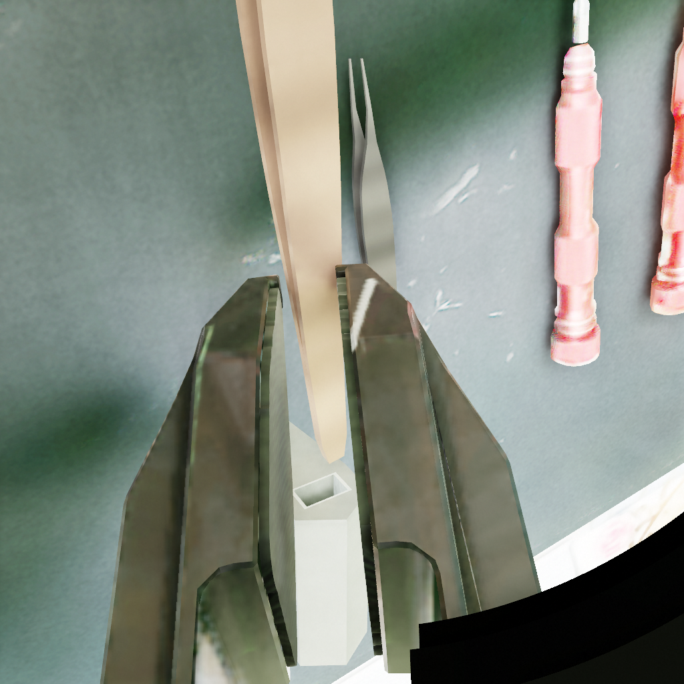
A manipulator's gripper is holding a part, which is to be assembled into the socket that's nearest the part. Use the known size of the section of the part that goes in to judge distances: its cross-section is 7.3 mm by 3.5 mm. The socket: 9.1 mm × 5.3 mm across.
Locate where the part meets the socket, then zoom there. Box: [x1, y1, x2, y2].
[180, 290, 510, 620]
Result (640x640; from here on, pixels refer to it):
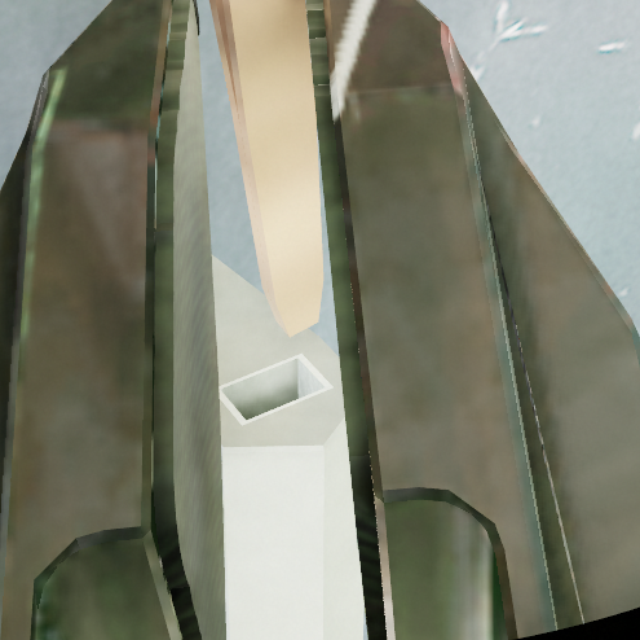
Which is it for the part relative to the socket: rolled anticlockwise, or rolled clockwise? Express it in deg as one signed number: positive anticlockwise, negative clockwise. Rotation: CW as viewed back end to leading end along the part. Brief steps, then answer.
Across its leading end, its midline runs from [280, 330] to [313, 312]
Matched to the socket, that would run from [280, 330] to [313, 312]
So it's rolled about 0°
Answer: 0
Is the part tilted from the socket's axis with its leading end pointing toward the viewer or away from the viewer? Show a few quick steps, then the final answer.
If it were straight, the part would be seen about 51° from end-on
It's seen about 40° from end-on
Its back end leans 51 - 40 = 11° toward the viewer, so its leading end points away from the viewer
Answer: Away
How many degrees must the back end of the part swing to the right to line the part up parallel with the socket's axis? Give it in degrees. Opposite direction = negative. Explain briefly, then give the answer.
Leading end at [297, 321]
30 mm back along its center line: [270, 83]
If it were straight, that would be at [295, 42]
The difference has a component of 25.6 px to the left
At about 12.0 px/mm, that's 25.6 / 12.0 = 2.1 mm
Its back end leans asin(2.1 / 30) = 4° that way, so its leading end points to the right
Answer: 4
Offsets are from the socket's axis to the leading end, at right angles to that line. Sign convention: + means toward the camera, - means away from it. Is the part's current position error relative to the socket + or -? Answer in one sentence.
The error is +.
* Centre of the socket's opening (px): [272, 388]
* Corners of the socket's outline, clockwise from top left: [219, 389], [297, 358], [325, 387], [246, 420]
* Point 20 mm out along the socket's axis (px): [270, 224]
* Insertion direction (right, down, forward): [0.00, 0.86, 0.51]
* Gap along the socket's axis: 10.7 mm
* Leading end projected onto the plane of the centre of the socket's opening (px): [297, 407]
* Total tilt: 12°
